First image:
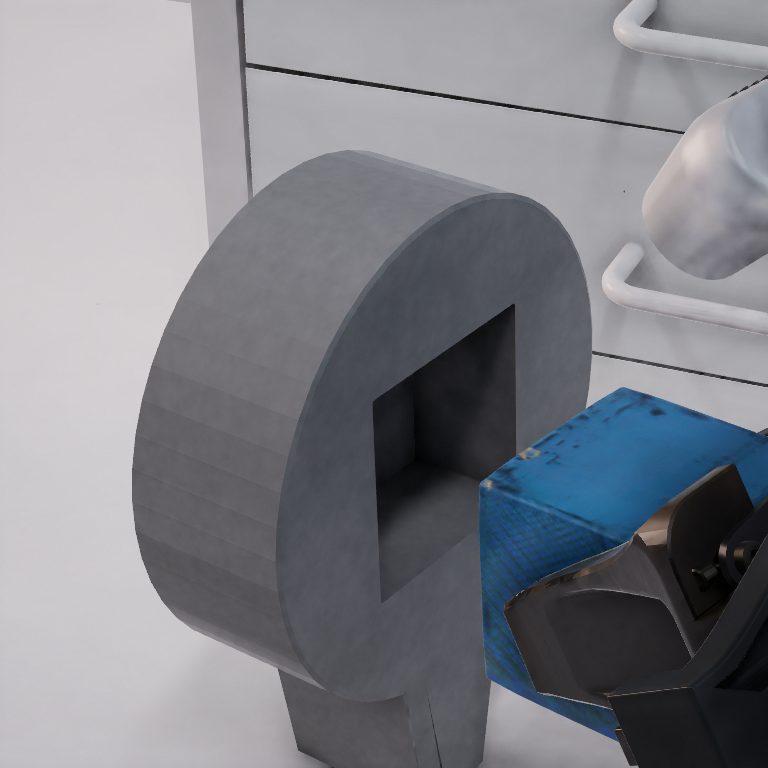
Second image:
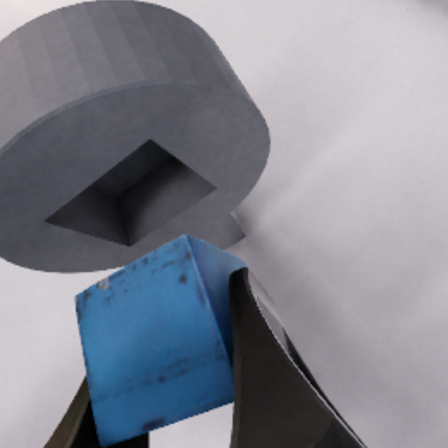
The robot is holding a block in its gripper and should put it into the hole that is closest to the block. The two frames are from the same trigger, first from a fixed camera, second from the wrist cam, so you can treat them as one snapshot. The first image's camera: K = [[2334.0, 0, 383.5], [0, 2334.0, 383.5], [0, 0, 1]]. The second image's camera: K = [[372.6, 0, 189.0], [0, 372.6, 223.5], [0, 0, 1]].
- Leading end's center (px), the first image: (552,530)
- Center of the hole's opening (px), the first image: (448,452)
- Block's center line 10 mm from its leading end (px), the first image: (589,545)
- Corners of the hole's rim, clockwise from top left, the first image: (372,401), (515,302), (516,496), (381,604)
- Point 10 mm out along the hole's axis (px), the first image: (485,465)
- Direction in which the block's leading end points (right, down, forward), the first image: [-0.75, -0.29, 0.59]
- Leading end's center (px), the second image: (165,275)
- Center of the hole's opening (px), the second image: (138,203)
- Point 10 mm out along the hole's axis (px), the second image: (145,223)
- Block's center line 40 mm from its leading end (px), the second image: (197,381)
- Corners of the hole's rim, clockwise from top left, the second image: (42,221), (150,138), (217,188), (130,247)
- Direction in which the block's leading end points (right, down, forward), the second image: [-0.30, -0.85, 0.44]
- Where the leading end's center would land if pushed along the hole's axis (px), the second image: (141,212)
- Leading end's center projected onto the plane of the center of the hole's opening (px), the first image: (439,486)

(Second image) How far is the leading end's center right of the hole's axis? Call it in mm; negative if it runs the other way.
+0.1

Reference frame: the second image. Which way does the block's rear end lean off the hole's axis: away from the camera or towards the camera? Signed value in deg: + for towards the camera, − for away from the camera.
0

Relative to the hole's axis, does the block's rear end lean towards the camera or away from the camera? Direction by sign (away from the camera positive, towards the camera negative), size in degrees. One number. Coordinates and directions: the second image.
0

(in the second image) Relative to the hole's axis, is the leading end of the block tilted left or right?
Right

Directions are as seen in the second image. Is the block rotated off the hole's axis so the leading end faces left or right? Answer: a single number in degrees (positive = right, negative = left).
+4

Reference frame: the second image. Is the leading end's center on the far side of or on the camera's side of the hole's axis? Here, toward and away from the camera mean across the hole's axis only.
Far side

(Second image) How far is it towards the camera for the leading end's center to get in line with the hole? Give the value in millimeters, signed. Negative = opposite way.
+8.1

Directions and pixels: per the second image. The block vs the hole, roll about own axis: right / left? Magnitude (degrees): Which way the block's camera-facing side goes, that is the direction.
0°
